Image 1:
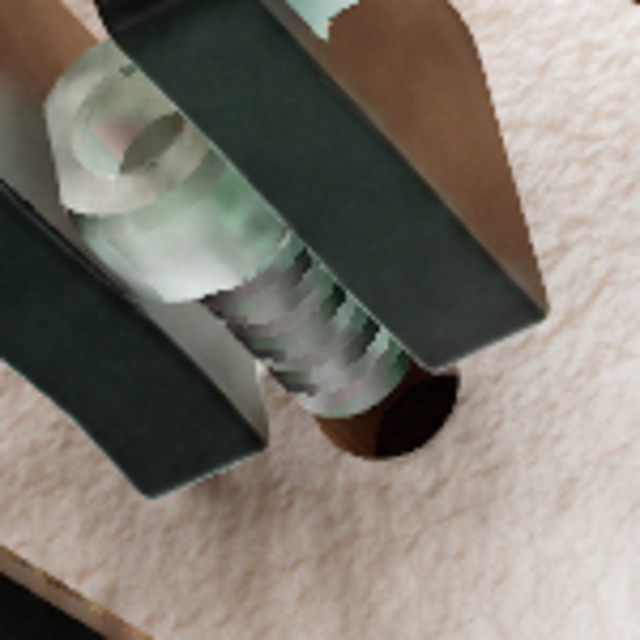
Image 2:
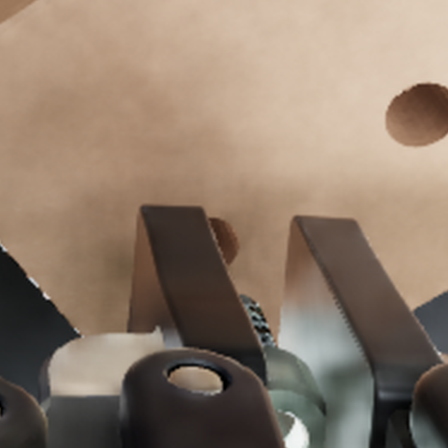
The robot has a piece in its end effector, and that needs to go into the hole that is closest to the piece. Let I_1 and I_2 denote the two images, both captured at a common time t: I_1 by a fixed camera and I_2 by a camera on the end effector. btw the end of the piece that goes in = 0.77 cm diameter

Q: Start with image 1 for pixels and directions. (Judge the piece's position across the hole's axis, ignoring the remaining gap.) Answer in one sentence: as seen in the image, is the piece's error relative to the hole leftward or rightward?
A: Its error is rightward.
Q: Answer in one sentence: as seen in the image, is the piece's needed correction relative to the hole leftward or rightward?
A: Its needed correction is leftward.
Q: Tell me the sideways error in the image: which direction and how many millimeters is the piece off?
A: Right, 1.7 mm
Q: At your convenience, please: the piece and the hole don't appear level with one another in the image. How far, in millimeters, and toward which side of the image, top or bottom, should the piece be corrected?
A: Toward the top, 1.9 mm
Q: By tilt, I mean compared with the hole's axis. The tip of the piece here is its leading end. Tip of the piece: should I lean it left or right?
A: Left.
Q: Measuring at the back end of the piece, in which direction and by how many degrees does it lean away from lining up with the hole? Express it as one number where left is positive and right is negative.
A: +8°
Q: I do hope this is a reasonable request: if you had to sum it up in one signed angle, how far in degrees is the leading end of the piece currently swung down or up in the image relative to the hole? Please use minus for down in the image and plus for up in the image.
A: -11°
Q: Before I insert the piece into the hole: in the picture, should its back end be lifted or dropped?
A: Dropped
